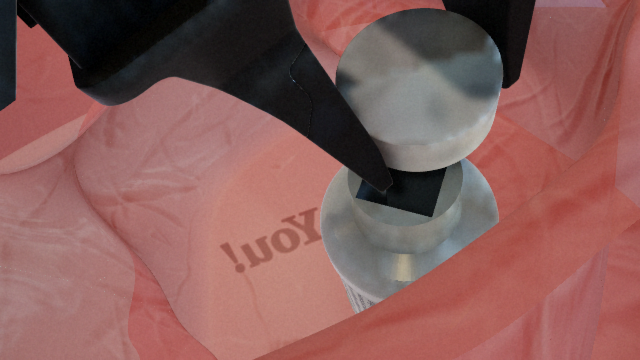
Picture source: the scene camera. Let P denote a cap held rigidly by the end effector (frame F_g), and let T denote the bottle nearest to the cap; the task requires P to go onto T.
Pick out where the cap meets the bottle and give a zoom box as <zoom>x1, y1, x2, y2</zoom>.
<zoom>260, 20, 530, 290</zoom>
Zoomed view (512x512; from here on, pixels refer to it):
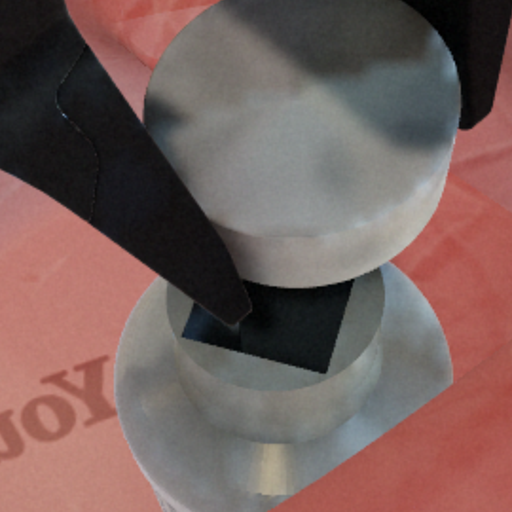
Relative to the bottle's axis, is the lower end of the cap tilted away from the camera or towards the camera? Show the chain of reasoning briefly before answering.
If it were straight, the cap would be seen about 38° from end-on
It's seen about 32° from end-on
Its upper end leans 38 - 32 = 6° towards the camera, so its lower end points away from the camera
=> Away
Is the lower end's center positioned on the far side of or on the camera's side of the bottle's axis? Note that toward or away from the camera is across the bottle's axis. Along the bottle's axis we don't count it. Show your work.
Lower end at (298, 159), bottle at (273, 291)
Gap along the axis ≈ 11.8 mm
Pushed straight on, it lands at (298, 207)
Its miss has a component of 83.1 px away from the camera
Scale that way ≈ 5.71 px/mm
Offset = 83.1 / 5.71 = 14.6 mm
=> Far side
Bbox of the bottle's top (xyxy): [166, 203, 384, 389]
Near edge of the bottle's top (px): (274, 391)
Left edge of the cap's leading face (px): (159, 168)
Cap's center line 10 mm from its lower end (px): (296, 118)
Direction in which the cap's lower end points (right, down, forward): [0.21, 0.39, 0.90]
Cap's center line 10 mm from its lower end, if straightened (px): (298, 111)
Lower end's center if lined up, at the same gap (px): (270, 247)
